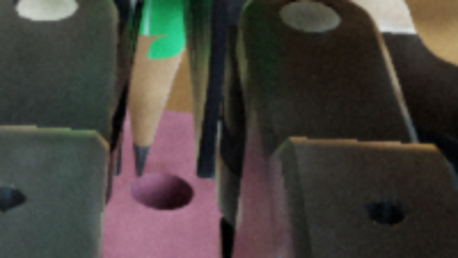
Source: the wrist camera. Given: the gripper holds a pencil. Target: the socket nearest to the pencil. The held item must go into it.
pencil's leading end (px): (138, 176)
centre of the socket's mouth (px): (161, 191)
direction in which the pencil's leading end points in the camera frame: [-0.08, 0.84, 0.54]
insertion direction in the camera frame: [-0.07, 0.89, 0.45]
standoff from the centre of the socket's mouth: 2.0 mm
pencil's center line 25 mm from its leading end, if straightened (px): (152, 5)
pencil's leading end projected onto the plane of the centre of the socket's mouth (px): (137, 189)
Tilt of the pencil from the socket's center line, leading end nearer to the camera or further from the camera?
further
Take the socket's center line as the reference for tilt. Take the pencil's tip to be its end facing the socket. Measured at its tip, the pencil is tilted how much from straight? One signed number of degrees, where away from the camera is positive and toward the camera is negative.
+5.8°
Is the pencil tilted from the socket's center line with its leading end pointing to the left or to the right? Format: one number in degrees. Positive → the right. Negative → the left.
-0.6
